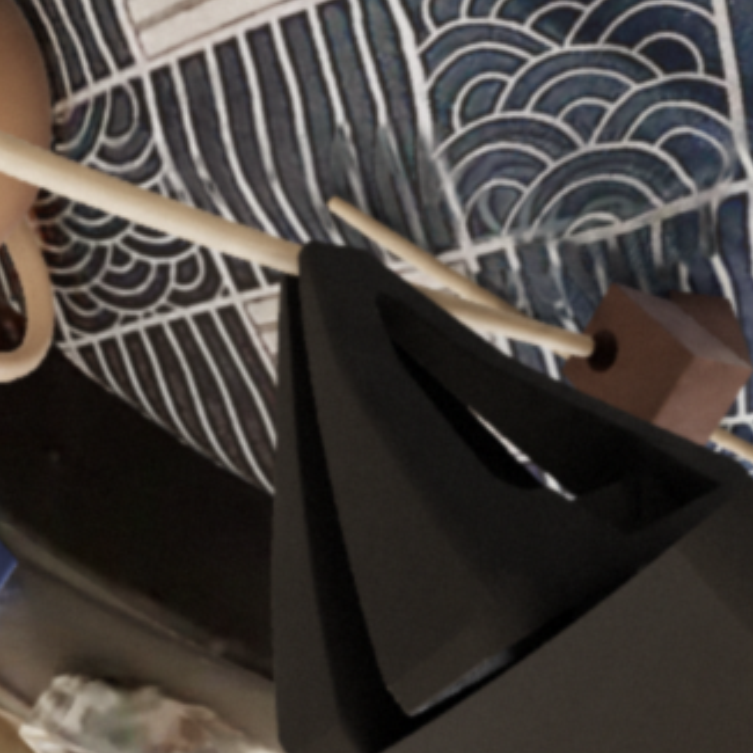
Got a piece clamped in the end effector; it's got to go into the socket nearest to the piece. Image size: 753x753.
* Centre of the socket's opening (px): (601, 350)
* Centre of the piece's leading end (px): (587, 346)
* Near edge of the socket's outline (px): (617, 354)
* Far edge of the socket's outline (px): (587, 347)
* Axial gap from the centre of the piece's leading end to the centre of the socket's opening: 2 mm
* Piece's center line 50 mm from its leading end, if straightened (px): (407, 301)
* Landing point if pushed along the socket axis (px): (594, 348)

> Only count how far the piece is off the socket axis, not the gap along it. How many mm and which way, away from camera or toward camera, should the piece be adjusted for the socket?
3 mm toward the camera.

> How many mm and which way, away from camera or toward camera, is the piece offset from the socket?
3 mm away from the camera.

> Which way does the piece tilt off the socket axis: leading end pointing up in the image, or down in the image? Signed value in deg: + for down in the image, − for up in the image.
1

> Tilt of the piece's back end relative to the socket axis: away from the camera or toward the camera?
Toward

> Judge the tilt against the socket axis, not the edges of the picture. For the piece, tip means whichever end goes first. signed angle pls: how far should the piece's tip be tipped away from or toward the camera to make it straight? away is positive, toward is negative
-7°
